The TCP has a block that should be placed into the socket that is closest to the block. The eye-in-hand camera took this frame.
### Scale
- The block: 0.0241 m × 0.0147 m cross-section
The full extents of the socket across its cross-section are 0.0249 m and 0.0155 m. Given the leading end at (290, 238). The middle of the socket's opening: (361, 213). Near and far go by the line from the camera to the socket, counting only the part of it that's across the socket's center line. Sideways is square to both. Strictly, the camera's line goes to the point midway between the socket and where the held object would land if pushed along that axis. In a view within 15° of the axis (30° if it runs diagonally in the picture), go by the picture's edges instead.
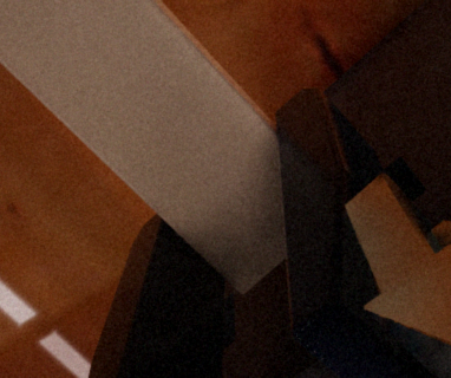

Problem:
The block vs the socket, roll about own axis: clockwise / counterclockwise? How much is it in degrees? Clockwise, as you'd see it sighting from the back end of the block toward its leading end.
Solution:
Counterclockwise, 6°

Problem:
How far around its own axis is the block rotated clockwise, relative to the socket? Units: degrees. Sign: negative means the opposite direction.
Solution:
-6

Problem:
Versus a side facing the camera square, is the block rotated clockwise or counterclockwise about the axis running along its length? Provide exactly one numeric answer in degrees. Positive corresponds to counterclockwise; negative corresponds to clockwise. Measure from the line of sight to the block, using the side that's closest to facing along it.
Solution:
-11

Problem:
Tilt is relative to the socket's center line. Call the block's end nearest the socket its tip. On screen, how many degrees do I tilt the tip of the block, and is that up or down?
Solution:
3°, up

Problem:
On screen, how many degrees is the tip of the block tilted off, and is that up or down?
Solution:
3°, down

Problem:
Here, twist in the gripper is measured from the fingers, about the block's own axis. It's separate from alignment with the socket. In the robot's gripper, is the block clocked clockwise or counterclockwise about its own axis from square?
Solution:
Counterclockwise

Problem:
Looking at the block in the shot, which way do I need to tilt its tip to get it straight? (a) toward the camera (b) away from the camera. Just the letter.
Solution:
b

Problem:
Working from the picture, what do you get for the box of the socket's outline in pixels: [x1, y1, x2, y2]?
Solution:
[307, 155, 427, 274]

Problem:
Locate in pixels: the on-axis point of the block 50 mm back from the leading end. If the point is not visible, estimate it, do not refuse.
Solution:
(89, 33)

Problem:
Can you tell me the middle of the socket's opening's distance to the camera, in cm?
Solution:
10.2 cm

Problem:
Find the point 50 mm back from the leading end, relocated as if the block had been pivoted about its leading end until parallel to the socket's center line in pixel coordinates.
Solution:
(70, 40)

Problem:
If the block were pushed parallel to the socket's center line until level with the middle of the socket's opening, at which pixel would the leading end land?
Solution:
(315, 262)
